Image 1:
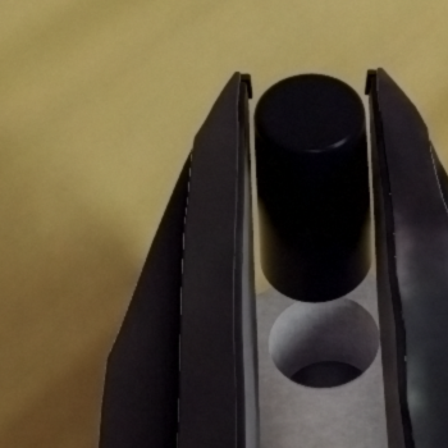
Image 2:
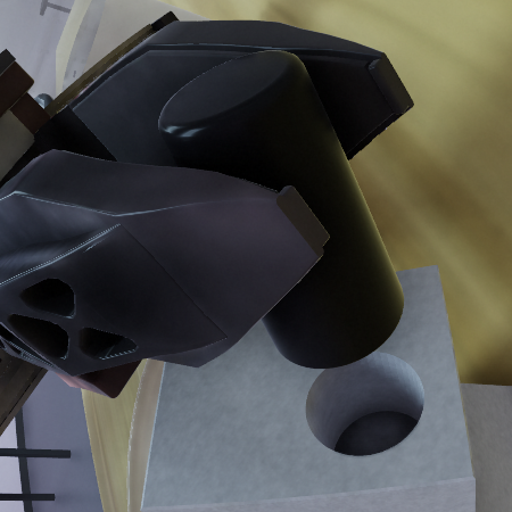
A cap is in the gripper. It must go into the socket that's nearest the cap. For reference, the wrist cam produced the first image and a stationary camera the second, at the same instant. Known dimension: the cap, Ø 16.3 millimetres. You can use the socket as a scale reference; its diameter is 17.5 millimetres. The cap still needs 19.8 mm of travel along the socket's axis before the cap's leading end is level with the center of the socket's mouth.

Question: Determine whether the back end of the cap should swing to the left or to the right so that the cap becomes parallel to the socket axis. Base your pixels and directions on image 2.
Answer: Right

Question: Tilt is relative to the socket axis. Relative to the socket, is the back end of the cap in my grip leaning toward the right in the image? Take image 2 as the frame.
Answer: No

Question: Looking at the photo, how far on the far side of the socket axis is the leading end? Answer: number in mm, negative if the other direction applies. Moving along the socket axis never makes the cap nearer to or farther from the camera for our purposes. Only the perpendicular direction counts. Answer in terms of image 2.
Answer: 0.1

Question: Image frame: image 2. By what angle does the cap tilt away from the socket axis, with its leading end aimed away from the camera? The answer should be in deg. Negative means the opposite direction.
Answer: -4

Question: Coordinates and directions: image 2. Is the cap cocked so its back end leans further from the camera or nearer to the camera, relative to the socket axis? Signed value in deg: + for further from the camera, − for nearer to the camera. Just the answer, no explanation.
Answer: 4
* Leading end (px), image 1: (316, 255)
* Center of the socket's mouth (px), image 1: (324, 339)
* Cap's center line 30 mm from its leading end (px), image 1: (309, 111)
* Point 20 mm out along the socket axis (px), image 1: (318, 255)
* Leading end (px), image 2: (336, 313)
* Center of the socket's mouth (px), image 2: (364, 401)
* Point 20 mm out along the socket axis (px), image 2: (333, 314)
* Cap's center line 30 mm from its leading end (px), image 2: (227, 90)
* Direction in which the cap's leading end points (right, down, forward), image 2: [0.34, 0.61, 0.72]
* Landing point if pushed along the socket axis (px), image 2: (366, 399)
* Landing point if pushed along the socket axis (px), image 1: (321, 338)

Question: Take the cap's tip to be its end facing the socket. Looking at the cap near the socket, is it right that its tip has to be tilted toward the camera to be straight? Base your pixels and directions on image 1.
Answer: Yes
